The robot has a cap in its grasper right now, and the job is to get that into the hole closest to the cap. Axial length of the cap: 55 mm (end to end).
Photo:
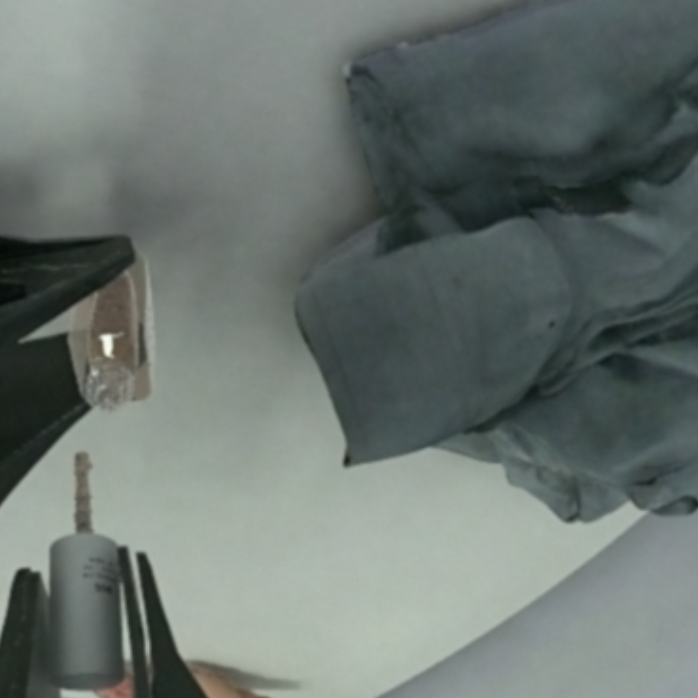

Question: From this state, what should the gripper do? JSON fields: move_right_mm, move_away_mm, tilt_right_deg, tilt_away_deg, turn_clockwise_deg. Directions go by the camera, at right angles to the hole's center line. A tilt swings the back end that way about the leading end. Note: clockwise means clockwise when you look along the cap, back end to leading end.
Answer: {"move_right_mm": 5.3, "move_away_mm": -2.5, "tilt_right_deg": -5, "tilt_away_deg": -1, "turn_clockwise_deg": 0}
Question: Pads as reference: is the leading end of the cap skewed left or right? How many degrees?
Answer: right, 1.4 degrees
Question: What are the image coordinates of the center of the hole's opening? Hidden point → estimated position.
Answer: (108, 400)
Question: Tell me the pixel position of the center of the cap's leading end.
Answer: (82, 453)
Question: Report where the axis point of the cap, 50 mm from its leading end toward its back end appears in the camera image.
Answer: (86, 661)
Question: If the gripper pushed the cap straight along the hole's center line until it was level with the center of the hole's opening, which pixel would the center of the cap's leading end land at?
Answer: (86, 405)
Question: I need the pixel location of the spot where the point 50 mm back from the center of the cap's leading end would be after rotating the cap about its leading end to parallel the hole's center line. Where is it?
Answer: (61, 659)
